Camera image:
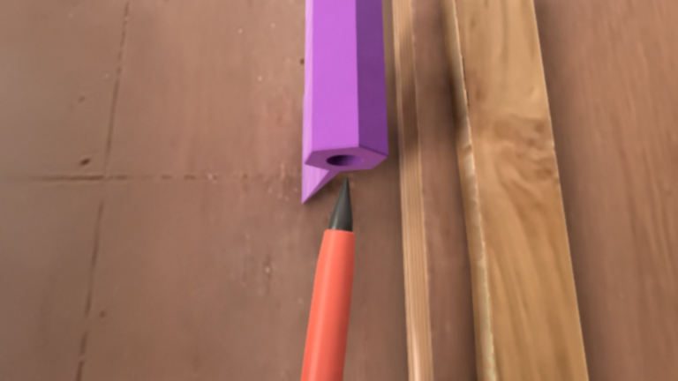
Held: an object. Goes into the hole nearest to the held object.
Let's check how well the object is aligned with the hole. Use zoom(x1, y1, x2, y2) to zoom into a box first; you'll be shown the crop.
zoom(270, 100, 500, 330)
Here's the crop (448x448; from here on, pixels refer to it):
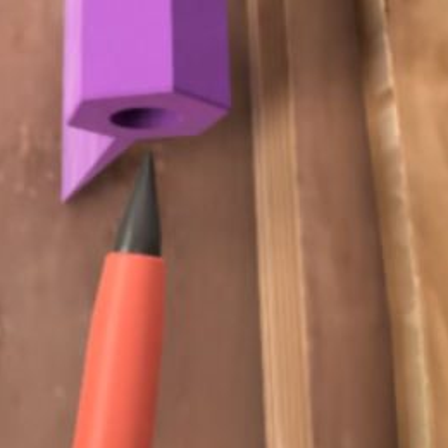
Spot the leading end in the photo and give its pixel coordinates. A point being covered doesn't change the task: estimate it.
(149, 150)
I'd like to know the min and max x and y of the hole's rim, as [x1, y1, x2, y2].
[108, 107, 182, 129]
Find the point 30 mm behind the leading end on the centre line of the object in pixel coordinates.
(119, 395)
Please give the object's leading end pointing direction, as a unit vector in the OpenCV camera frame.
[0.12, -0.97, 0.22]
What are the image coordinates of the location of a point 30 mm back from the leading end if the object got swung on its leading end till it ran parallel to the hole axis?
(153, 397)
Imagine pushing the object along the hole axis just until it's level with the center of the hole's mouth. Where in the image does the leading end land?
(148, 113)
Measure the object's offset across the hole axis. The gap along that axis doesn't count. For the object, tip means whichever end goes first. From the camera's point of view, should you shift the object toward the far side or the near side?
The far side
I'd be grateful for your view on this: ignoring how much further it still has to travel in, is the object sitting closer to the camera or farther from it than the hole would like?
closer
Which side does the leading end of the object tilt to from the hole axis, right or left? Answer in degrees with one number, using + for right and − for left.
7
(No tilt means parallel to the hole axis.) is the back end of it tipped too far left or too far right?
left
